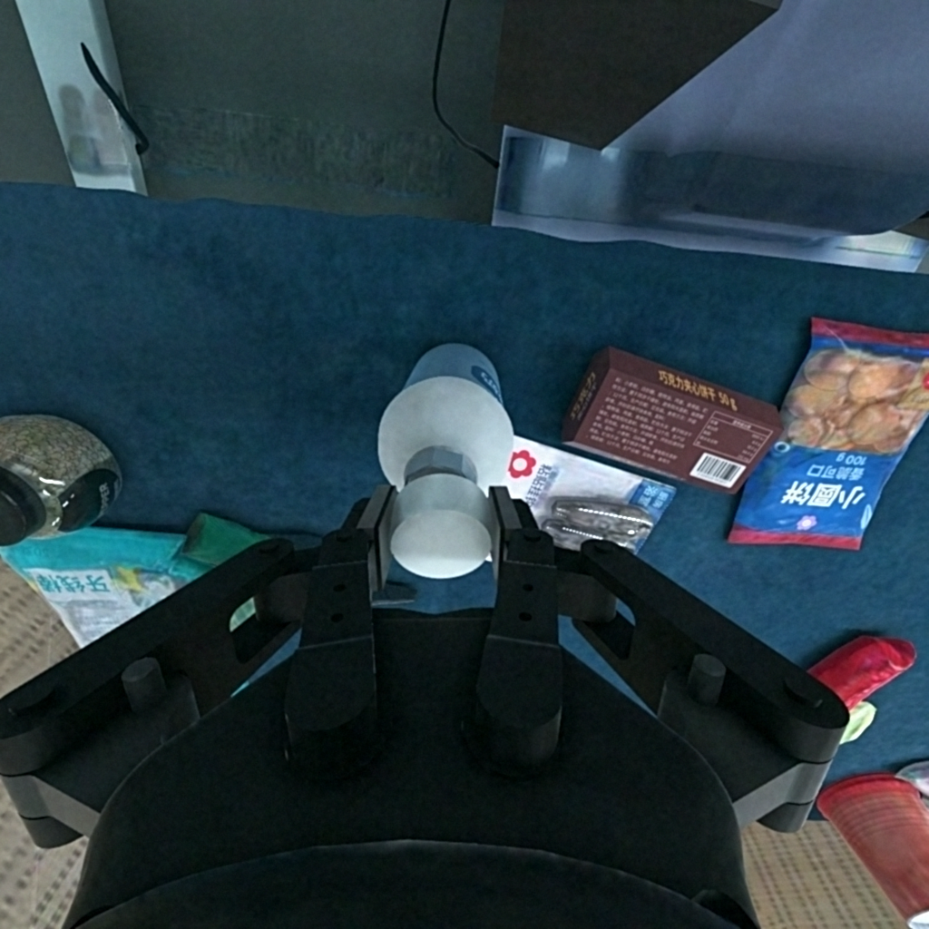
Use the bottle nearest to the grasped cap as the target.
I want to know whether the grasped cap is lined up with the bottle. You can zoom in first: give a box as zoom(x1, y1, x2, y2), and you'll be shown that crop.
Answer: zoom(360, 400, 540, 580)
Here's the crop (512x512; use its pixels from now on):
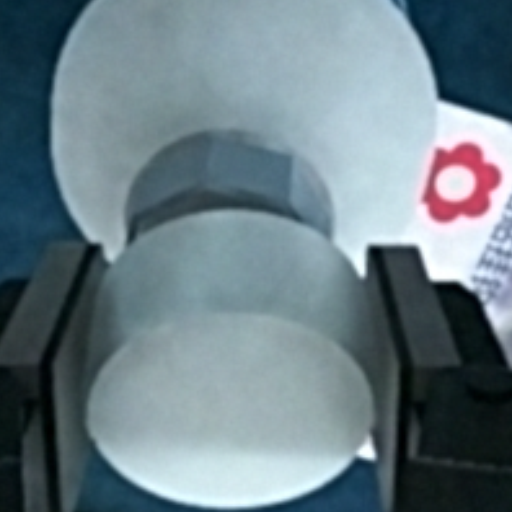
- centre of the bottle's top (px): [221, 276]
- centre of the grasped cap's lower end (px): [233, 317]
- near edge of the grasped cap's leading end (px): [250, 210]
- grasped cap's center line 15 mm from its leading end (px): [232, 402]
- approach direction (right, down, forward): [0.02, -0.47, 0.88]
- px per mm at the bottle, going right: 7.2
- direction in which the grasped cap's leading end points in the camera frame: [-0.04, -0.60, 0.80]
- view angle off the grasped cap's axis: 43 deg
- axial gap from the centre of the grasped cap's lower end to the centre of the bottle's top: 10.4 mm
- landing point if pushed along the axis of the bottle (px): [238, 275]
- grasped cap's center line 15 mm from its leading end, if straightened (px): [224, 388]
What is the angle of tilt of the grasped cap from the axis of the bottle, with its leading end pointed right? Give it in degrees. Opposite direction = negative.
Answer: -5
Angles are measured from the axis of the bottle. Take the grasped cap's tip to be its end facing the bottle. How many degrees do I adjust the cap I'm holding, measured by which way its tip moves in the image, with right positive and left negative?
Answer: 5°
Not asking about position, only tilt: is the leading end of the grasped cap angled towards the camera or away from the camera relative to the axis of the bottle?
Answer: towards
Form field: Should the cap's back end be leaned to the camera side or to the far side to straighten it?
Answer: The back end should be leaned 8° to the camera side.
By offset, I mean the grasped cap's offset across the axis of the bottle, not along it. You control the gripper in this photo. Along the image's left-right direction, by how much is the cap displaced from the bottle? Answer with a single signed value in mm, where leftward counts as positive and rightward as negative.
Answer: -2.3 mm
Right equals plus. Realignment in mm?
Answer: -2.3 mm
